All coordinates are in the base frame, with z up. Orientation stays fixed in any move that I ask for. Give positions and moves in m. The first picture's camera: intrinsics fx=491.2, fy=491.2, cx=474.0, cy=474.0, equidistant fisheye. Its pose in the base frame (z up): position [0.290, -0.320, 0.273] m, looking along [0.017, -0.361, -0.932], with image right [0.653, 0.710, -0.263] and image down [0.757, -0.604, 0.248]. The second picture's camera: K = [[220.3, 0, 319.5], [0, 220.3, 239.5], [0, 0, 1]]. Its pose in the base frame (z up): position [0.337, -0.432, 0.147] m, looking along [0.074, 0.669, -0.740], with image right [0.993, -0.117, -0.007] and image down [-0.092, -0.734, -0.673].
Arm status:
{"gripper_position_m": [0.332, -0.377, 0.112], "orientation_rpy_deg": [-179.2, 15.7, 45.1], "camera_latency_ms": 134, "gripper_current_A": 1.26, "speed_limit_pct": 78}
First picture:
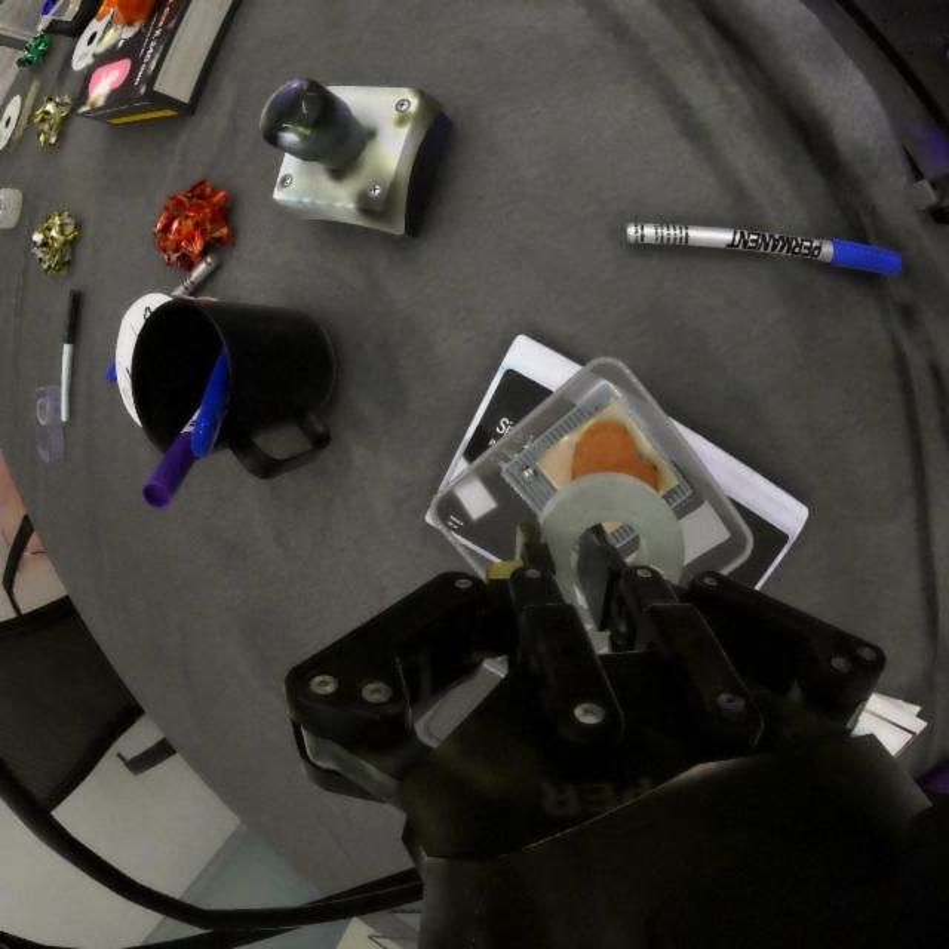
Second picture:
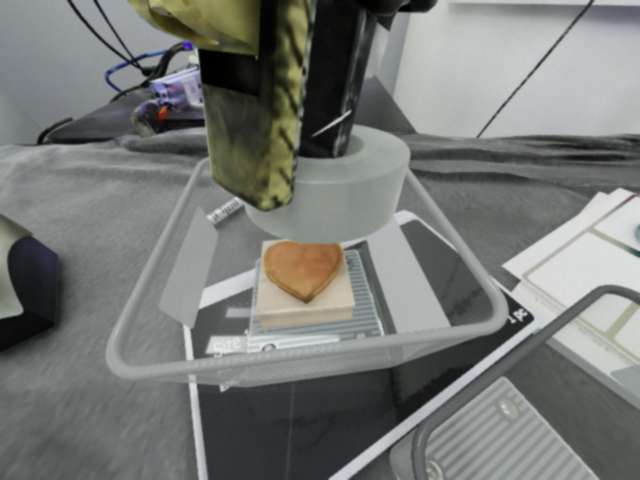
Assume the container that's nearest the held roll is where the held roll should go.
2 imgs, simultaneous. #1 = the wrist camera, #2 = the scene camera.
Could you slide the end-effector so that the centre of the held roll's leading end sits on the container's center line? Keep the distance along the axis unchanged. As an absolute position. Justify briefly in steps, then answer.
Now at [0.332, -0.377, 0.112]
Move by [-0.006, -0.003, 0.000]
x: 0.332 - 0.006 = 0.326
y: -0.377 - 0.003 = -0.380
z: 0.112 + 0.000 = 0.112
Answer: [0.326, -0.380, 0.112]
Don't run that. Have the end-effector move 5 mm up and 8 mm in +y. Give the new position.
[0.332, -0.369, 0.117]
